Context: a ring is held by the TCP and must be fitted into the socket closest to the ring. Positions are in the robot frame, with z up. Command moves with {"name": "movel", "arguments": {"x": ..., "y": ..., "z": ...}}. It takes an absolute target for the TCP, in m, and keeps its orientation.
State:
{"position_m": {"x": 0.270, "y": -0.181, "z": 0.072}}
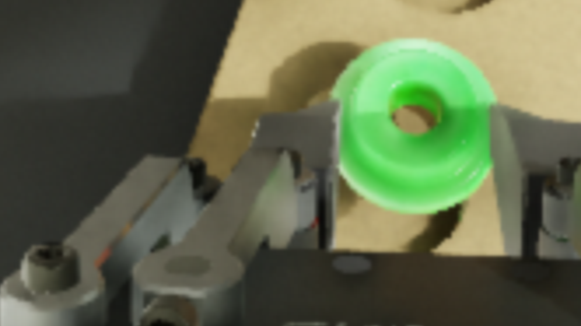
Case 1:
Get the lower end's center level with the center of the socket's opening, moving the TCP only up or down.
{"name": "movel", "arguments": {"x": 0.270, "y": -0.181, "z": 0.059}}
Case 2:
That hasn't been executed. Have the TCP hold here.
{"name": "movel", "arguments": {"x": 0.270, "y": -0.181, "z": 0.072}}
